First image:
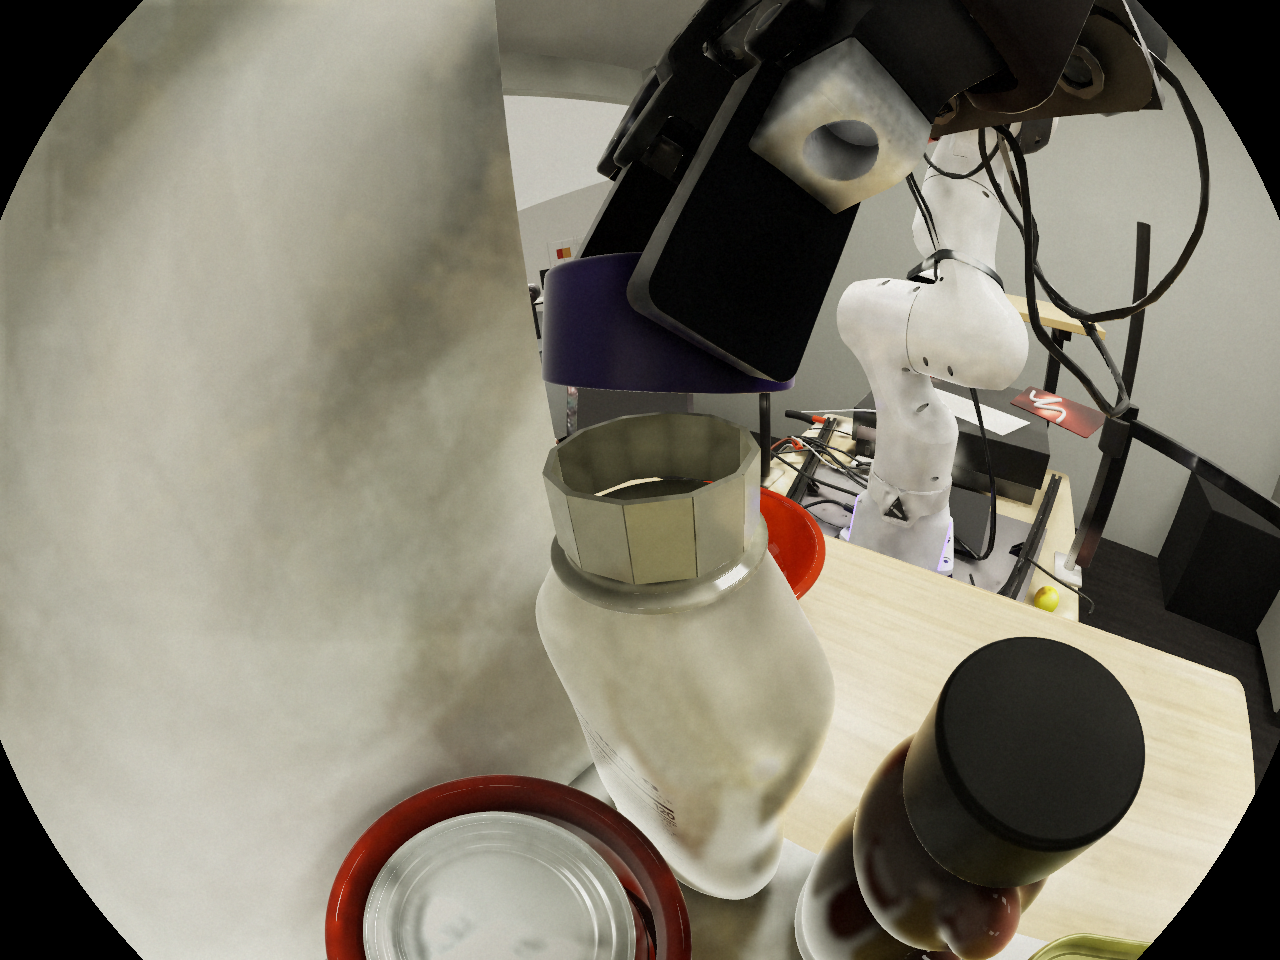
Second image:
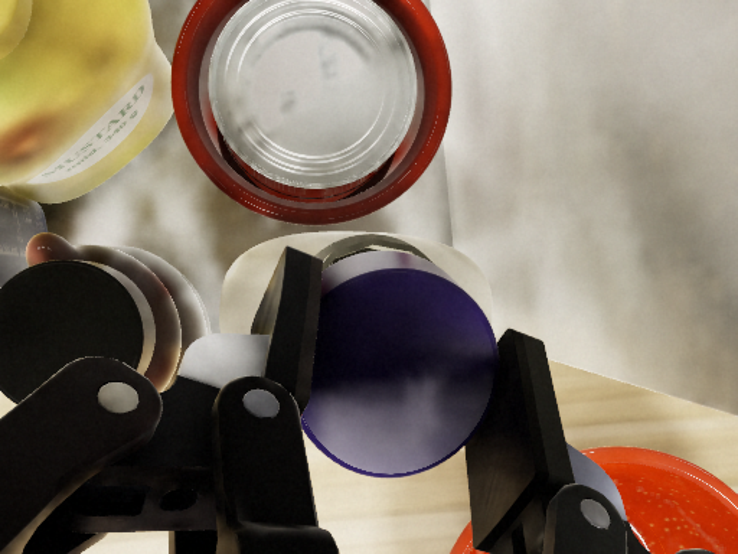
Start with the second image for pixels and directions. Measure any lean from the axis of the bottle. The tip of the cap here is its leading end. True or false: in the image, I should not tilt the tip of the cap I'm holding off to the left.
True
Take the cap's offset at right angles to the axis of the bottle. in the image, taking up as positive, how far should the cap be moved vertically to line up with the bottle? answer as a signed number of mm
+5.3 mm
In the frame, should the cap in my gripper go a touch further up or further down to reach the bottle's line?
up
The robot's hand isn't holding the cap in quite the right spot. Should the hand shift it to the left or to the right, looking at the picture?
It should shift it to the right.
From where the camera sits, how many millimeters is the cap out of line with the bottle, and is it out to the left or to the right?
0.8 mm, to the left
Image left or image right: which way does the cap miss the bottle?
Image left
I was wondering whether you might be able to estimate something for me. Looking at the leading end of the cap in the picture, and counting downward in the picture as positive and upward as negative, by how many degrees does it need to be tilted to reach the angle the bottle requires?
+12°
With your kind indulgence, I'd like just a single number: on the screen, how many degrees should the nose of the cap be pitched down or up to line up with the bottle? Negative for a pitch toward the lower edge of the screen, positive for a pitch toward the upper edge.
-12°
